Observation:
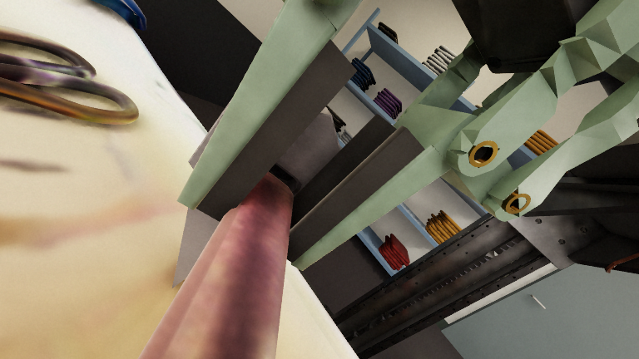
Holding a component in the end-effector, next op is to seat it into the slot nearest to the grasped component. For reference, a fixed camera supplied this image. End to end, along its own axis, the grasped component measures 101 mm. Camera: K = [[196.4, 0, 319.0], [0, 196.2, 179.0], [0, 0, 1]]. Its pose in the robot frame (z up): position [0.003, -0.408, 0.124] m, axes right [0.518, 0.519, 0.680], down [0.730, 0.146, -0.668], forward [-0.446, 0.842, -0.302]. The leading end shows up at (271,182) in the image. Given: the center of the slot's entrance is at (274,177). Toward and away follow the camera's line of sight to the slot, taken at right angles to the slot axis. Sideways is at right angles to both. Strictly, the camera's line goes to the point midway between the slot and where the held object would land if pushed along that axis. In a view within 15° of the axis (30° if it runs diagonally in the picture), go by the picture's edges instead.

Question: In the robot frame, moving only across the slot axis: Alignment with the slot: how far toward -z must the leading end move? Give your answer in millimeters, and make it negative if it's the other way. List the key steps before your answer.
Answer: Move to the right ≈ 0.7 mm, along [0.60, 0.71, 0.37]
Move further from the camera ≈ -2.5 mm, along [0.24, 0.28, -0.93]
z: 0.7 × 0.37 + -2.5 × -0.93 = 2.6 mm
Final answer: -2.6
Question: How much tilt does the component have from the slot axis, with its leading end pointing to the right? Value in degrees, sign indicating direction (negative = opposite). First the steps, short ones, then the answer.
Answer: Leading end at (271,182)
50 mm back along its center line: (227,319)
If it were straight, that would be at (227,319)
The difference has a component of 0.5 px to the right
At about 5.99 px/mm, that's 0.5 / 5.99 = 0.1 mm
Its tail end leans asin(0.1 / 50) = 0° that way
Final answer: 0
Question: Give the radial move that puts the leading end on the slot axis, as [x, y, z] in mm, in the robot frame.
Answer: [-0.2, -0.2, 2.6]
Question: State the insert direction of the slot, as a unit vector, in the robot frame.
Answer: [-0.76, 0.64, 0.00]
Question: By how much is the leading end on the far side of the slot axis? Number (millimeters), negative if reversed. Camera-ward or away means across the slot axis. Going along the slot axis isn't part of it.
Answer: +2.5
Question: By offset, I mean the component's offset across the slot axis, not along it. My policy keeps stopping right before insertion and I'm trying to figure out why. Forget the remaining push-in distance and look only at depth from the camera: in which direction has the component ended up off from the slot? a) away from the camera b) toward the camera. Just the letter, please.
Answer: a
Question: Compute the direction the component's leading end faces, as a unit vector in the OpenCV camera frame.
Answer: [-0.06, -0.46, 0.88]
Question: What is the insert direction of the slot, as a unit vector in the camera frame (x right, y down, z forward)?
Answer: [-0.06, -0.46, 0.88]
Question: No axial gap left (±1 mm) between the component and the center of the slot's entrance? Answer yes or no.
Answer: yes
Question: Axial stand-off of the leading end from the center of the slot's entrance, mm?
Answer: 0.3 mm
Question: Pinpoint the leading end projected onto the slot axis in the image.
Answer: (274,177)
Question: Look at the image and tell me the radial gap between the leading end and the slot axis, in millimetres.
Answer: 2.6 mm
